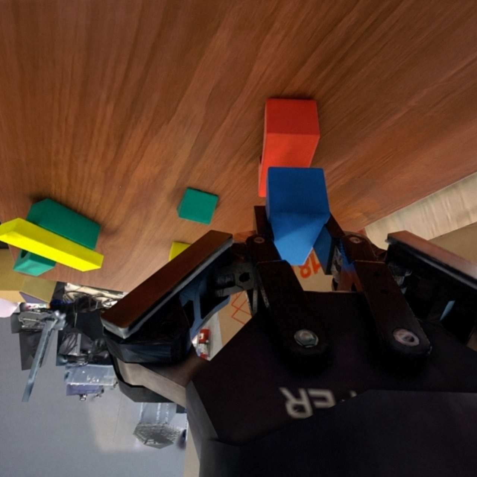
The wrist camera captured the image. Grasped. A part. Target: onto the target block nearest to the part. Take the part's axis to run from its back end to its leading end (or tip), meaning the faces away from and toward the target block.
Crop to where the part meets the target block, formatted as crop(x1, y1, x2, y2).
crop(180, 110, 370, 300)
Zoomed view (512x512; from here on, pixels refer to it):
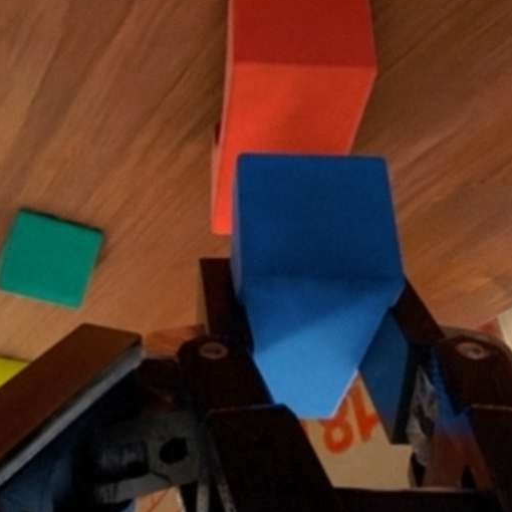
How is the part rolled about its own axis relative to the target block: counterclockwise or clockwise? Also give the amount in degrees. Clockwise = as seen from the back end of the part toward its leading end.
0°
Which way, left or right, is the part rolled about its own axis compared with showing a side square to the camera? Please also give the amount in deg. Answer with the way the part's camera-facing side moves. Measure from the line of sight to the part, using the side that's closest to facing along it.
12° right
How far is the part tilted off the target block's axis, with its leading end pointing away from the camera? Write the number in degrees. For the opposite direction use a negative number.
+1
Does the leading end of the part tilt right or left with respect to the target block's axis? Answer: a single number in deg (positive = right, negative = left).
-1
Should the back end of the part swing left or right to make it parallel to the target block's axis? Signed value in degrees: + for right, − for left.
-1
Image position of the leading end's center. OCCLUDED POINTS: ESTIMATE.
(286, 243)
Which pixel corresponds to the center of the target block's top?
(283, 164)
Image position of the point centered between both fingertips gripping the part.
(290, 300)
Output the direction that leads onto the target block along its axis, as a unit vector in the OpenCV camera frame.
[0.04, -0.89, 0.45]
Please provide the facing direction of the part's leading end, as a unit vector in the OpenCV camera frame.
[0.01, -0.88, 0.47]
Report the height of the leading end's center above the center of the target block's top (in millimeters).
22.4
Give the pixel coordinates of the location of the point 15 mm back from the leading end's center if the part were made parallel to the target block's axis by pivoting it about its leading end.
(288, 302)
